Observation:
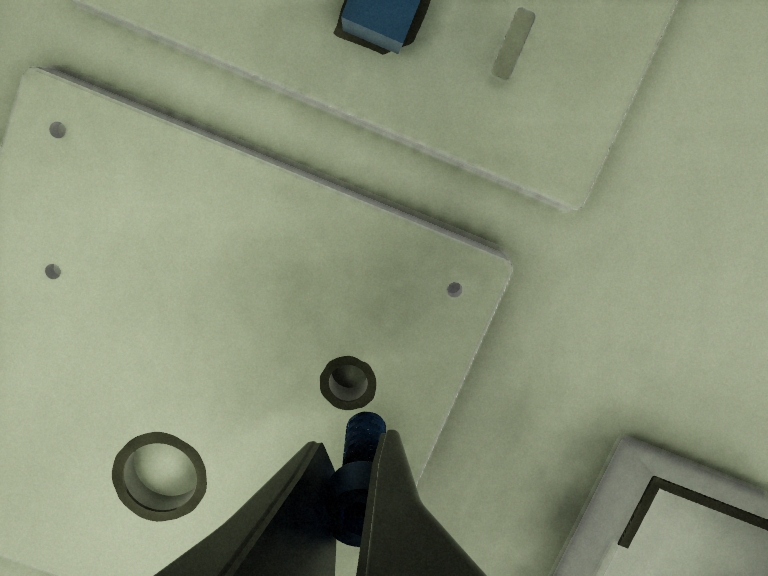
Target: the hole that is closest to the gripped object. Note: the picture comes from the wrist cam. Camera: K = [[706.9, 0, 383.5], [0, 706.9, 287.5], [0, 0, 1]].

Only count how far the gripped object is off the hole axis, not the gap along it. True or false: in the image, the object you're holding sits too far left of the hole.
False

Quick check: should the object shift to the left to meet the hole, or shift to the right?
It should shift to the left.

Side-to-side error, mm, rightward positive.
5 mm

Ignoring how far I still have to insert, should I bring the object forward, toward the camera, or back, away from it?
I should bring it forward.

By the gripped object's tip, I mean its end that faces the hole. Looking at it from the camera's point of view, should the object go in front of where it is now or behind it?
front

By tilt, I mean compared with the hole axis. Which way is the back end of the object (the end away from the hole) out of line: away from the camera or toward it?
Away from the camera
